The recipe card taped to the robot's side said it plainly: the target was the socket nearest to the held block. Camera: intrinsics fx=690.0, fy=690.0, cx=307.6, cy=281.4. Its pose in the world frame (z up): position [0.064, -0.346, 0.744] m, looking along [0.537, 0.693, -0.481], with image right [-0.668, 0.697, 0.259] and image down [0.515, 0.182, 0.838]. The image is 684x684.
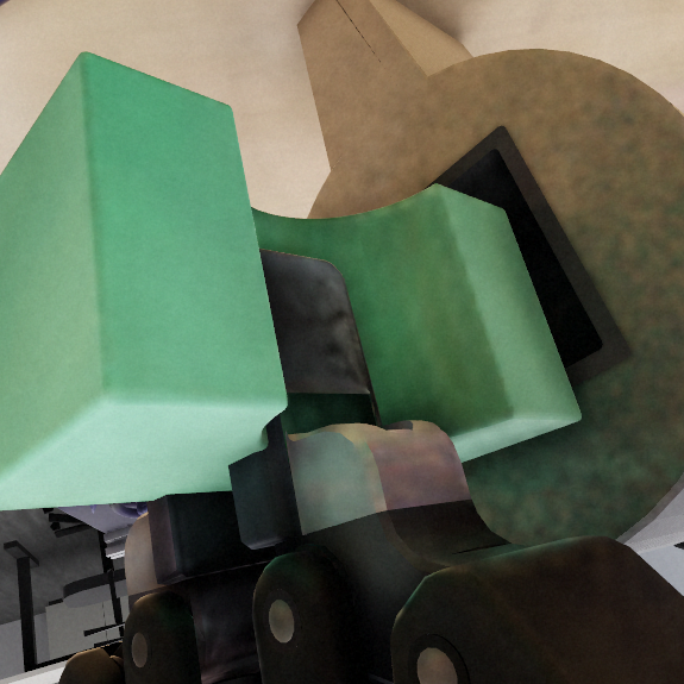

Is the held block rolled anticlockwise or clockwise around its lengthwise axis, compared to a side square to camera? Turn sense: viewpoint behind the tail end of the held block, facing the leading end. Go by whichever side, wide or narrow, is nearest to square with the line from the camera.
Anticlockwise
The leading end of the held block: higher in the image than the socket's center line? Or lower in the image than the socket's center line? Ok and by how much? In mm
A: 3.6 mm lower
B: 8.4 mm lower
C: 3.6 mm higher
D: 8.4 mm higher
B
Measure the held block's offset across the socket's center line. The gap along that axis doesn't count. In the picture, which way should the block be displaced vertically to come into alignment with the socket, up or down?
Up
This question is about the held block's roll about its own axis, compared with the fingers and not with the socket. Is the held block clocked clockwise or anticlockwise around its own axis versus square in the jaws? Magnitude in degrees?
Anticlockwise, 0.4°
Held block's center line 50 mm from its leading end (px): (210, 318)
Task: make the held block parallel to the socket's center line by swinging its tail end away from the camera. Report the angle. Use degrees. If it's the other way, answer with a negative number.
-0.9
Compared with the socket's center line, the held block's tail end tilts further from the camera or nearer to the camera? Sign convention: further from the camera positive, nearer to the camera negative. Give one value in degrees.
+0.9
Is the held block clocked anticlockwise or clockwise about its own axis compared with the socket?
Clockwise
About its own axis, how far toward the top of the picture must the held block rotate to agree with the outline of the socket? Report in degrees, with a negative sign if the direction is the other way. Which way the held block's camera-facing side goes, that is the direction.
+6.3
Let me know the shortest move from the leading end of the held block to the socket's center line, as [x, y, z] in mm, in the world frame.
[-2.5, -0.1, -8.7]
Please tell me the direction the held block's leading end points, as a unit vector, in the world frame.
[-0.07, 1.00, 0.00]
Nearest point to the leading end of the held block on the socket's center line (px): (444, 301)
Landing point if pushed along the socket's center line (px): (458, 352)
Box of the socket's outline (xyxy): [343, 145, 604, 455]
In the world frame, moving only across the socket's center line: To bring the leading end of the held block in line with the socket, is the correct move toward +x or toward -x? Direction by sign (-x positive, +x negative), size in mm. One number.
+2.5
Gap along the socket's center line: 2.2 mm
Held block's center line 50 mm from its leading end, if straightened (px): (214, 316)
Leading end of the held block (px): (451, 350)
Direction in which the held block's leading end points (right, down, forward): [0.74, 0.15, 0.65]
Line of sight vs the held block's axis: 37.0°
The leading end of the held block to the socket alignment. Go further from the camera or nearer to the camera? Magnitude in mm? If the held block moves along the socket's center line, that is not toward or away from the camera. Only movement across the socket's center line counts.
Further, 3.4 mm
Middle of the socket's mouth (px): (451, 302)
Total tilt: 1.0°
